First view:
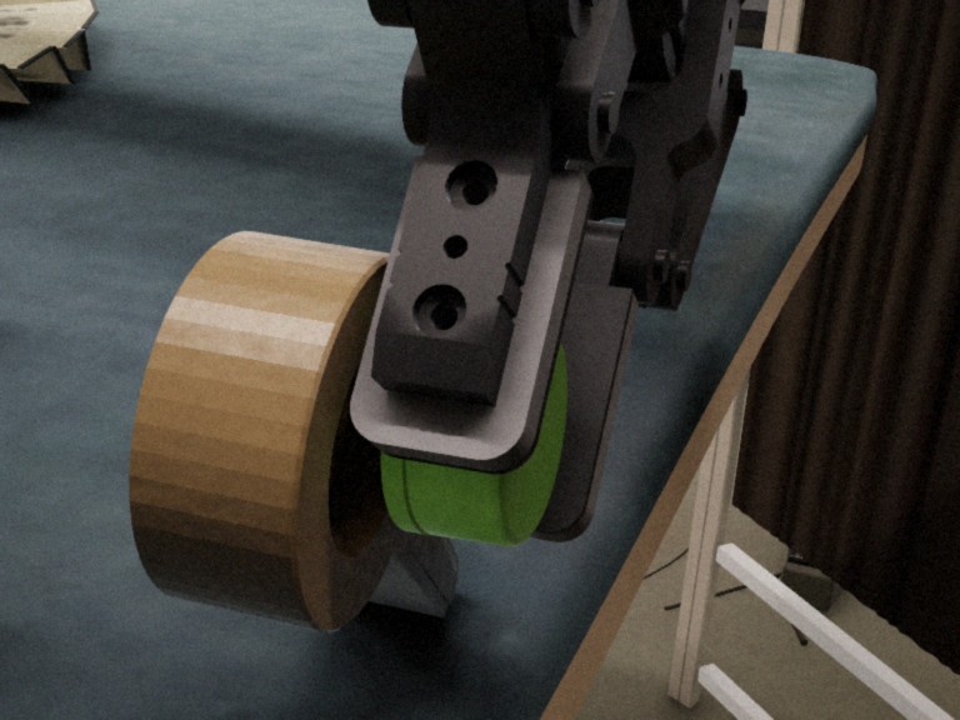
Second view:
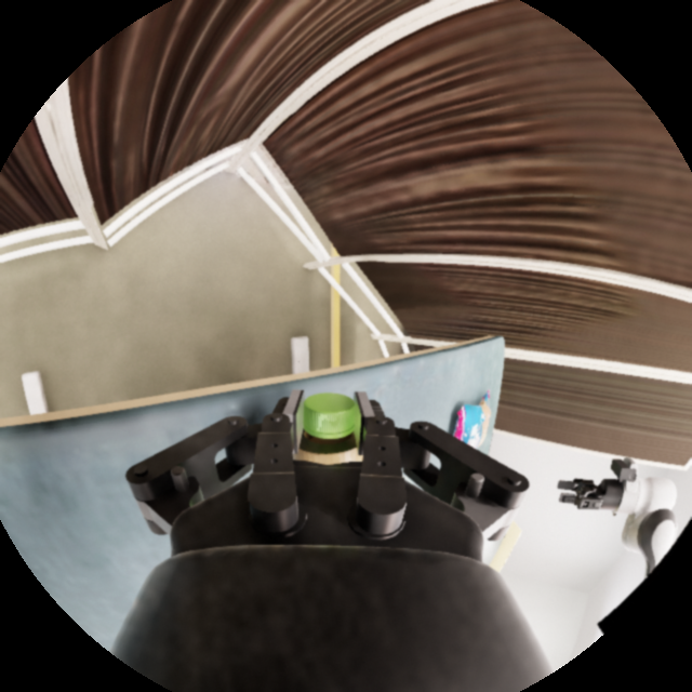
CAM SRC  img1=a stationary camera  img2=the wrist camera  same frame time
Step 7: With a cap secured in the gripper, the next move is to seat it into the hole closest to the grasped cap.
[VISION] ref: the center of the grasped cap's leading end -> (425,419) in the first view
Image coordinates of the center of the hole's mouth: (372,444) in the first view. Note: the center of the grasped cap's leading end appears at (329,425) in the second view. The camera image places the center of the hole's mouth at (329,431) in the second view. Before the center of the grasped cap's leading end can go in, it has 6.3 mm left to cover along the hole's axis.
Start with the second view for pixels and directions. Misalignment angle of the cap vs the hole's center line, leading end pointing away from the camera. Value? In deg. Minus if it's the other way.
1
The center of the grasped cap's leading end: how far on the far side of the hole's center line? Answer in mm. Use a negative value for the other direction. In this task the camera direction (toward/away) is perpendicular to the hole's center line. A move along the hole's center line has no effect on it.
-4.7
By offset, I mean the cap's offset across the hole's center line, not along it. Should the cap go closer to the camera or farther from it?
Farther
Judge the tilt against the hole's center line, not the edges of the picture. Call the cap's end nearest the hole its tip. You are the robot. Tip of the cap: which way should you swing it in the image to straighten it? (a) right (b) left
a
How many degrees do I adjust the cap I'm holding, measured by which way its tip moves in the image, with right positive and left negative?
5°
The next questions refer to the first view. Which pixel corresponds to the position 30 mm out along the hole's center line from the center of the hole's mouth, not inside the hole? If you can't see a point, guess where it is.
(589,486)
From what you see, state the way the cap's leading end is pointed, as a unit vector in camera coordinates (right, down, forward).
[-0.94, -0.13, 0.32]
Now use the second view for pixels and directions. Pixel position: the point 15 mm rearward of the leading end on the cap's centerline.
(329,402)
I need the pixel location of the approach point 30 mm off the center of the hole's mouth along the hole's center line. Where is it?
(326,385)
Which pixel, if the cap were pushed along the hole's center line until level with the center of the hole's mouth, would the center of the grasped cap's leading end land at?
(329,435)
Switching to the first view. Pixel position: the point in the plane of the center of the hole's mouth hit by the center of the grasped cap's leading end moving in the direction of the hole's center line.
(381,411)
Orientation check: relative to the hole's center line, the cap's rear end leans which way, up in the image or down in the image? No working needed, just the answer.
up
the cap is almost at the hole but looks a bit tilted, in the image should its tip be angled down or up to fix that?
its tip should be angled up.
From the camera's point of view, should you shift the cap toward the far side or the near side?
The near side
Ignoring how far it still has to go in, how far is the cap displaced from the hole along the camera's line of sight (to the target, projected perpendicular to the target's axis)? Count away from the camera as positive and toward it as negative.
+0.8 mm
